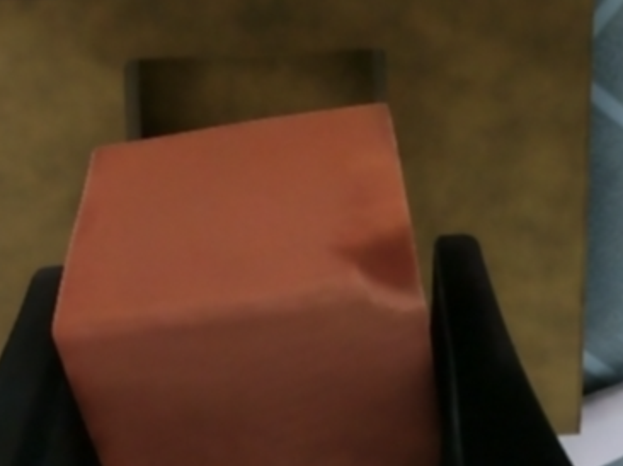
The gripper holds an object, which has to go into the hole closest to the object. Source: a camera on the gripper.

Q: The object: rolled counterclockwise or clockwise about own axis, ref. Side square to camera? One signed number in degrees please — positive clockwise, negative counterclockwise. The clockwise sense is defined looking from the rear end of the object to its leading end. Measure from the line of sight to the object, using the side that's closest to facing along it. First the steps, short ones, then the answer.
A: Across its leading end, its midline runs from (118, 262) to (403, 221)
Square to the camera, that would run from (114, 242) to (403, 242)
So it's rolled about 10° counterclockwise
So: -10
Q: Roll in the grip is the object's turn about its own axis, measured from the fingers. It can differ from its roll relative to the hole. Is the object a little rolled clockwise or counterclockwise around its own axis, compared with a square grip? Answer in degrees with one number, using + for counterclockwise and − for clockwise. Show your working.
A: Across its leading end, its midline runs from (118, 262) to (403, 221)
Square in the fingers, that would run from (115, 248) to (403, 235)
So it's rolled about 7° counterclockwise
So: 7
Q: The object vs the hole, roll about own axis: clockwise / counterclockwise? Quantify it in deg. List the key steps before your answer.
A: Across its leading end, its midline runs from (118, 262) to (403, 221)
Matched to the hole, that would run from (115, 249) to (403, 235)
So it's rolled about 7° counterclockwise
So: 7° counterclockwise
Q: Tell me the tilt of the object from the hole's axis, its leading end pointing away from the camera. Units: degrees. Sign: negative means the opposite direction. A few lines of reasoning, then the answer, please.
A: Leading end at (260, 242)
30 mm back along its center line: (259, 409)
If it were straight, that would be at (261, 343)
The difference has a component of 70.2 px away from the camera
At about 8.85 px/mm, that's 70.2 / 8.85 = 7.9 mm
Its rear end leans asin(7.9 / 30) = 15° that way, so its leading end points towards the camera
So: -15
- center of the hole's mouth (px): (259, 179)
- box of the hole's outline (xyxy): [115, 47, 392, 305]
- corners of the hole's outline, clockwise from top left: (115, 60), (386, 47), (392, 290), (138, 305)
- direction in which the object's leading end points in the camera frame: [-0.05, -0.54, 0.84]
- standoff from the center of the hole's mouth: 26.6 mm
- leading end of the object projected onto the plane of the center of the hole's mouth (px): (259, 180)
